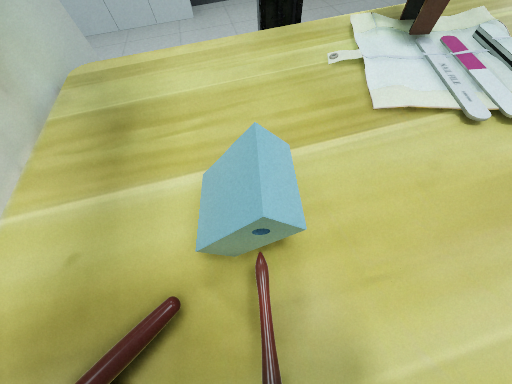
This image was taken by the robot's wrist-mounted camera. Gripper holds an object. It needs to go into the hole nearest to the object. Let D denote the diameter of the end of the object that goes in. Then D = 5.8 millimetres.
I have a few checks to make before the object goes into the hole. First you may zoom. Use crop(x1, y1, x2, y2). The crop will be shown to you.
crop(200, 190, 350, 340)
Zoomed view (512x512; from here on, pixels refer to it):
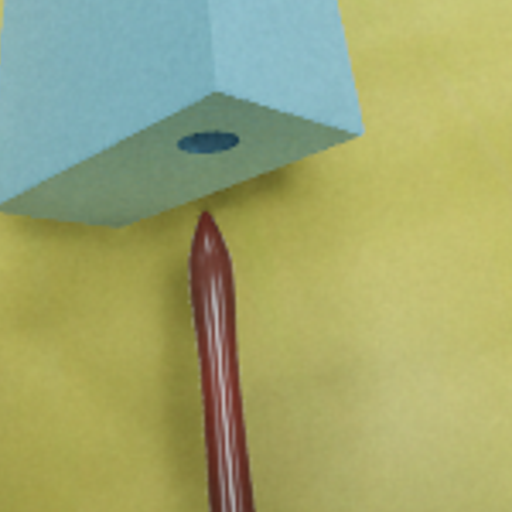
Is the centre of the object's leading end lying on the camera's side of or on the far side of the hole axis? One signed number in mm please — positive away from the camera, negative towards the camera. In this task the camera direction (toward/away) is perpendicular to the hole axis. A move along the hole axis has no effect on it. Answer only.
-9
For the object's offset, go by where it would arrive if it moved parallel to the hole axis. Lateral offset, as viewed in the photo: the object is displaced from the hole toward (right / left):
Left
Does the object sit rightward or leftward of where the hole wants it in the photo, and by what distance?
Leftward, 1 mm
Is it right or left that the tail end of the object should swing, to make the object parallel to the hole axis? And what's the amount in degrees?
Left, 1°
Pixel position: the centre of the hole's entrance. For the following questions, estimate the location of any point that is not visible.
[208, 143]
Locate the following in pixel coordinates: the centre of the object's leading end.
[205, 209]
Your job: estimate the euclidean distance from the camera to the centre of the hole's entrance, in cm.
10.3 cm
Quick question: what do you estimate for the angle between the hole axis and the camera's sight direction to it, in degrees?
70°
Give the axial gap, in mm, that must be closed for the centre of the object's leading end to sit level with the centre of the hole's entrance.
12 mm
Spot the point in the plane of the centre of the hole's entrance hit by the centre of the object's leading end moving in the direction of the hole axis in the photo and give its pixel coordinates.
[198, 120]
